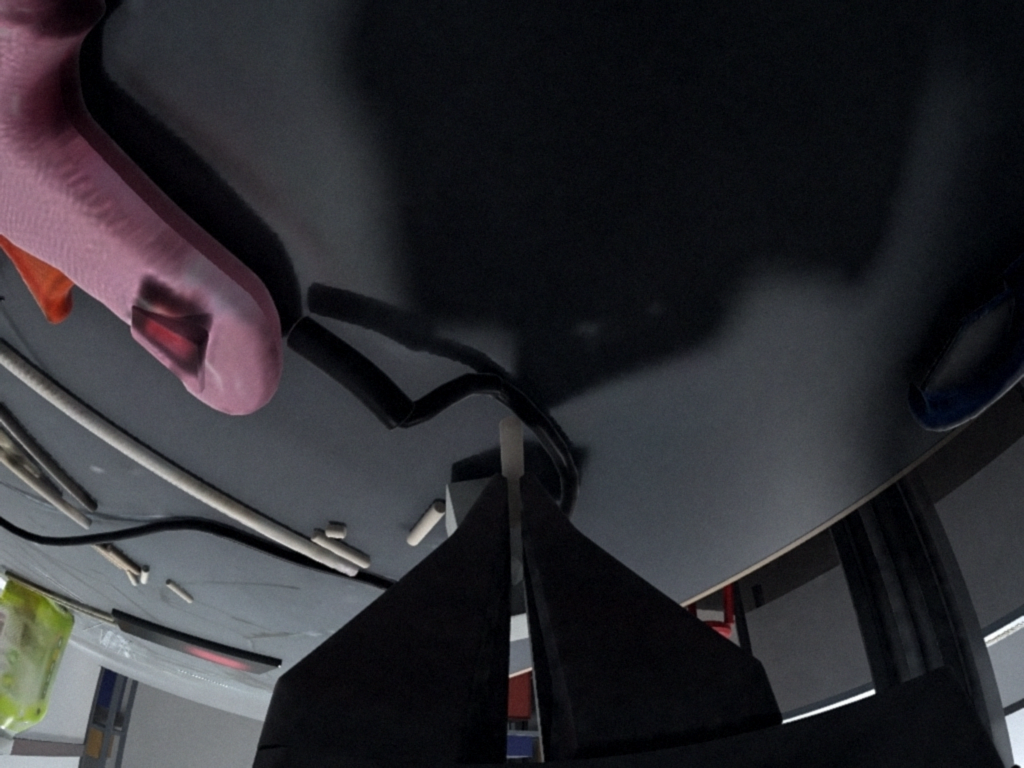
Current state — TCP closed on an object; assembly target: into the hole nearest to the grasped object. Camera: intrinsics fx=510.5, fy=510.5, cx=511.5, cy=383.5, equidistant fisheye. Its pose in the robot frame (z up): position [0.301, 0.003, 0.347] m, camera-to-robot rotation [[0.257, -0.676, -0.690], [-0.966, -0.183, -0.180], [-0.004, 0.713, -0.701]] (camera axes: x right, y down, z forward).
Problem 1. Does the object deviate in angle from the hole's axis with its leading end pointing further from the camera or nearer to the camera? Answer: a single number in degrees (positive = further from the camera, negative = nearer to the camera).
-15
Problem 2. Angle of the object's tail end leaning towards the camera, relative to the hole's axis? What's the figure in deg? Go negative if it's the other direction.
-15
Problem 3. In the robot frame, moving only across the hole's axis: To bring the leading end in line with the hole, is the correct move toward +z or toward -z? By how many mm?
3.6 mm +z
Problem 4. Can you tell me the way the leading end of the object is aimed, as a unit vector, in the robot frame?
[-0.91, -0.28, 0.30]
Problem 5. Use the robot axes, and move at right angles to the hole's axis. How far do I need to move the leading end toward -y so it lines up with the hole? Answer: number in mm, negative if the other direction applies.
0.0
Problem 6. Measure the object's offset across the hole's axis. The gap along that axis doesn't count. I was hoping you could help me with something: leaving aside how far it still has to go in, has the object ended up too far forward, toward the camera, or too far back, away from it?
back
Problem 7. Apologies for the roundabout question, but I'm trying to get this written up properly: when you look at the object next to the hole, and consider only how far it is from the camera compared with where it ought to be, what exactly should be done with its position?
Move it closer to the camera
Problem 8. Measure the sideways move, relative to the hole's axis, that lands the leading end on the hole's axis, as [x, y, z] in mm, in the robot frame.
[0.0, 0.0, 3.6]
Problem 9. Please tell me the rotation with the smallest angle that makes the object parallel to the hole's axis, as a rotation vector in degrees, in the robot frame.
[3, -17, -9]
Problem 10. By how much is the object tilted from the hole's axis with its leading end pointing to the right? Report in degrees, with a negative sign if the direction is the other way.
+12
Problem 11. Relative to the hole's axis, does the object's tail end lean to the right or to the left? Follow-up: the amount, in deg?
12° left
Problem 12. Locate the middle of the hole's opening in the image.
[506, 570]
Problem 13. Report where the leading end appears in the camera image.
[515, 523]
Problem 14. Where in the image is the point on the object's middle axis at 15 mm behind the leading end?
[513, 472]
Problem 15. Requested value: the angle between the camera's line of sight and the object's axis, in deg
46
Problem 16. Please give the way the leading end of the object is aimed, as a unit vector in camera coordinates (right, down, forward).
[0.04, 0.88, 0.47]
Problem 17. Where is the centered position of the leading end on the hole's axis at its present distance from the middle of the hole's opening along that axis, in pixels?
[515, 537]
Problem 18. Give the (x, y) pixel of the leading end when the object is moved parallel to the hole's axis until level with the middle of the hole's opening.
[506, 558]
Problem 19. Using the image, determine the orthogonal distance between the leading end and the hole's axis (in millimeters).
3.6
